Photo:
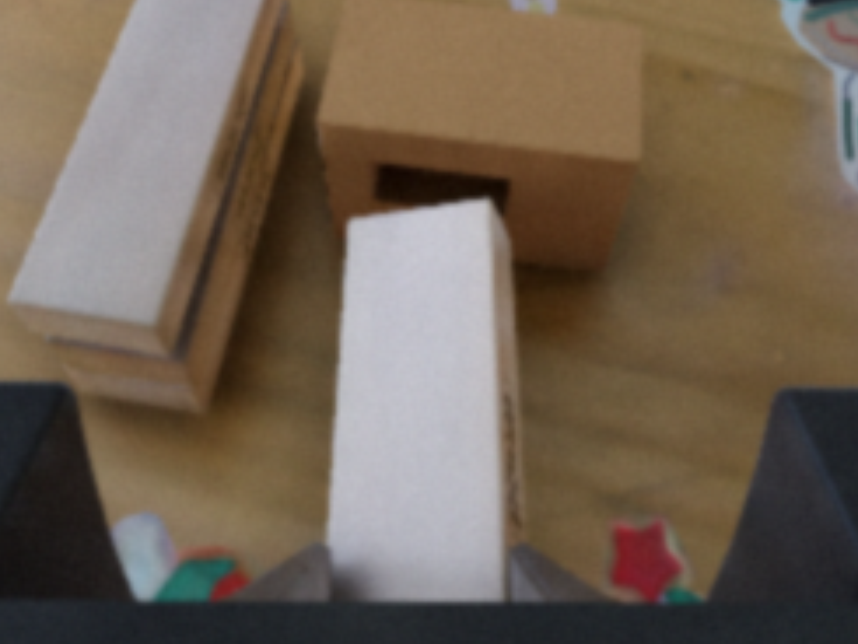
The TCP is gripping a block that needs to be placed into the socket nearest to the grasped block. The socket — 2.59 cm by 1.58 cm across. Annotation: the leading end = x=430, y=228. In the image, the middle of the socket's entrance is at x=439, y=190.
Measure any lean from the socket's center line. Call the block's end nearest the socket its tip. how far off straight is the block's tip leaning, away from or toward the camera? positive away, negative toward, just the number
+6°

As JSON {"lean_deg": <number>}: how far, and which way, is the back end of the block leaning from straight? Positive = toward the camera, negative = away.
{"lean_deg": 6}

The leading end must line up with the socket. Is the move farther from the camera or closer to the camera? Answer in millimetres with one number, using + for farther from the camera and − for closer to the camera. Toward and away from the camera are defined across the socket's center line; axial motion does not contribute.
14.1

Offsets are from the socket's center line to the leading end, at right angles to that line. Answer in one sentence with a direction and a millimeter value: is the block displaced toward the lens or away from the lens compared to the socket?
It is displaced 14.1 mm toward the lens.

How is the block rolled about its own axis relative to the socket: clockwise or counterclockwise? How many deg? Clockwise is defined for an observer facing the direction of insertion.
counterclockwise, 17°

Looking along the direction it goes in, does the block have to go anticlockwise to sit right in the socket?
No

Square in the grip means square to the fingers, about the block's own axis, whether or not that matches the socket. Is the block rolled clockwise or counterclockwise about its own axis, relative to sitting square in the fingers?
counterclockwise

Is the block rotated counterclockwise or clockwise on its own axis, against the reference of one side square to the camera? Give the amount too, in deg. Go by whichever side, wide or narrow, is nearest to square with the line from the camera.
counterclockwise, 16°
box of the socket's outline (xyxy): [369, 161, 511, 217]
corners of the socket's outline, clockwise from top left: x=369, y=161, x=511, y=179, x=506, y=217, x=372, y=200
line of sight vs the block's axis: 60°
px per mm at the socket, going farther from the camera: 2.4

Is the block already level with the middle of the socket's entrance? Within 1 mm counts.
no
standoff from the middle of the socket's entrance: 13.9 mm
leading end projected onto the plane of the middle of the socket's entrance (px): x=441, y=154
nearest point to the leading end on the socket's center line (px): x=429, y=262
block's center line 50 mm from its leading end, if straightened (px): x=380, y=569
